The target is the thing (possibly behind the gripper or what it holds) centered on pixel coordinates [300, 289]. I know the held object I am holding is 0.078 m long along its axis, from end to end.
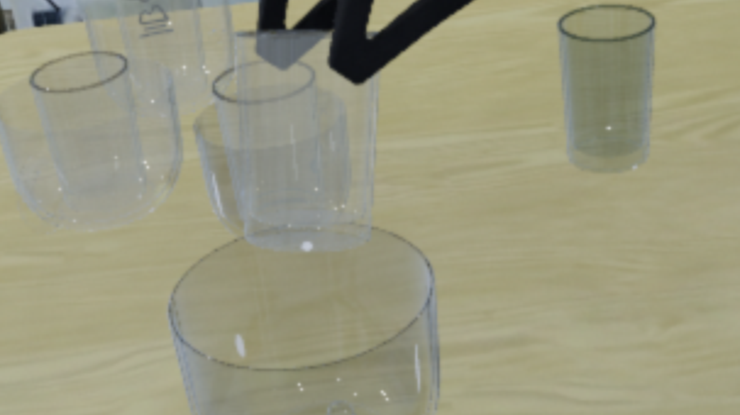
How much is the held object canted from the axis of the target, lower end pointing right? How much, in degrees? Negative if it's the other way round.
-8
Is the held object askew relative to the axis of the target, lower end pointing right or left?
Left
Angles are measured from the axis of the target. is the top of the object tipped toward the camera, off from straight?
no
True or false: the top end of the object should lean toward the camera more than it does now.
True
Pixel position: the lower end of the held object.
(307, 241)
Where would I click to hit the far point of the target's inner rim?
(291, 225)
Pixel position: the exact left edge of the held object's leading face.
(245, 241)
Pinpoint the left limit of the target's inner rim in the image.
(171, 308)
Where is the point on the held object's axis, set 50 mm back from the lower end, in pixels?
(308, 107)
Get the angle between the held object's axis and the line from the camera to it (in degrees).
79°
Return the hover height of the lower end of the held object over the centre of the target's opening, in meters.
0.0189 m
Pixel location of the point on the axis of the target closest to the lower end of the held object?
(294, 246)
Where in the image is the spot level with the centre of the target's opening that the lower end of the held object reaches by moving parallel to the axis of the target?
(314, 283)
